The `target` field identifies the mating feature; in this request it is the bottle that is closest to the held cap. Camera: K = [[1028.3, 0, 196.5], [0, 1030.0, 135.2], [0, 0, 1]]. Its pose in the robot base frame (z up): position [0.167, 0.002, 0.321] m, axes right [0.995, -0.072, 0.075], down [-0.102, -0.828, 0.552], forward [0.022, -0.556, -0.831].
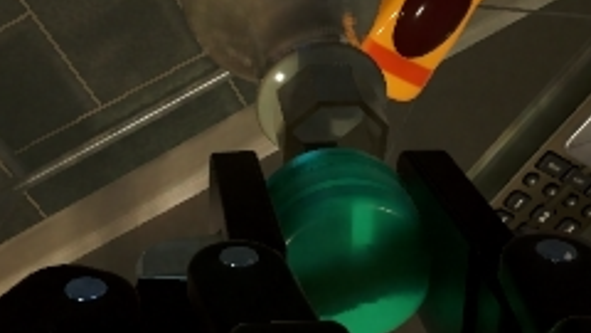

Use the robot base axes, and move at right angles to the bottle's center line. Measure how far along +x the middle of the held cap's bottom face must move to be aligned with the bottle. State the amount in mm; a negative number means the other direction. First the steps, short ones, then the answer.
Move right ≈ 4.7 mm, along [0.97, 0.24, 0.00]
Move to the far side ≈ 8.1 mm, along [0.24, -0.97, 0.00]
x: 4.7 × 0.97 + 8.1 × 0.24 = 6.5 mm
Final answer: 6.5

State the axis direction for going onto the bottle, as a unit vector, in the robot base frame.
[0.00, 0.00, -1.00]

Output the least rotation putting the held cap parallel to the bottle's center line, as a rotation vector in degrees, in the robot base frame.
[8, 1, 0]

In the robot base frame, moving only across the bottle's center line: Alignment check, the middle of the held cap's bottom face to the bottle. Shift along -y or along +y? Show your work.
Move right ≈ 4.7 mm, along [0.97, 0.24, 0.00]
Move to the far side ≈ 8.1 mm, along [0.24, -0.97, 0.00]
y: 4.7 × 0.24 + 8.1 × -0.97 = -6.7 mm
Final answer: -y

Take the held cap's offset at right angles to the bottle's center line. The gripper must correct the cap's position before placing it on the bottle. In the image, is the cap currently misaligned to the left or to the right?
To the left

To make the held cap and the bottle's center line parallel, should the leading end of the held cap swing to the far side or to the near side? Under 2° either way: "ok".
Near side

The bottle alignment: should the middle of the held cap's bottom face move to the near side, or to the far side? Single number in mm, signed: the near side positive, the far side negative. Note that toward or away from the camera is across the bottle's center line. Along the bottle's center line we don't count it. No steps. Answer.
-8.1

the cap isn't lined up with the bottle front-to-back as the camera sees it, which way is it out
forward, toward the camera
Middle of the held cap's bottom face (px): [329, 218]
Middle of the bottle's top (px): [335, 145]
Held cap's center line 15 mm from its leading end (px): [347, 270]
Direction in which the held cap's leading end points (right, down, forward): [-0.05, -0.44, 0.90]
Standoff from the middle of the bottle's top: 29.6 mm
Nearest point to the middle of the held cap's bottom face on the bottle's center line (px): [369, 246]
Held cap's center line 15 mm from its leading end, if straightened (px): [348, 281]
